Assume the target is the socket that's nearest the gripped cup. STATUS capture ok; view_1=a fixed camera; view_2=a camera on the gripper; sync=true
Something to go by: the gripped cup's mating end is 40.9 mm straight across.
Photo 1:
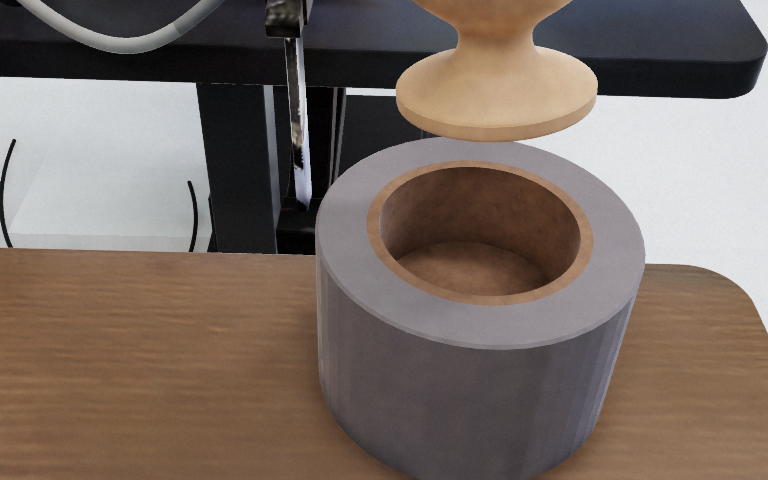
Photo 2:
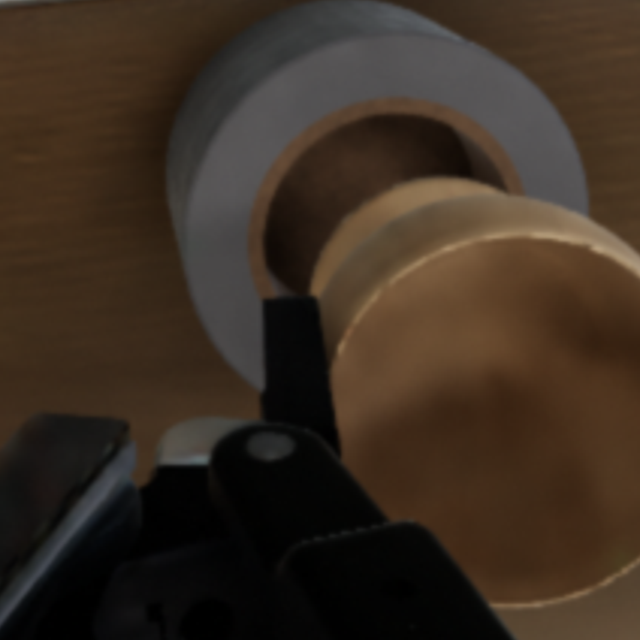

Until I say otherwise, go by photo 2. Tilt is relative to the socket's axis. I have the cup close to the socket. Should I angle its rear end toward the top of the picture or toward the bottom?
Bottom
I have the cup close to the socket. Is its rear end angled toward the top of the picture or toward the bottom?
Top
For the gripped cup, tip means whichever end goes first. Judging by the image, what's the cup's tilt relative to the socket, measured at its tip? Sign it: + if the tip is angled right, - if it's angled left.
7°
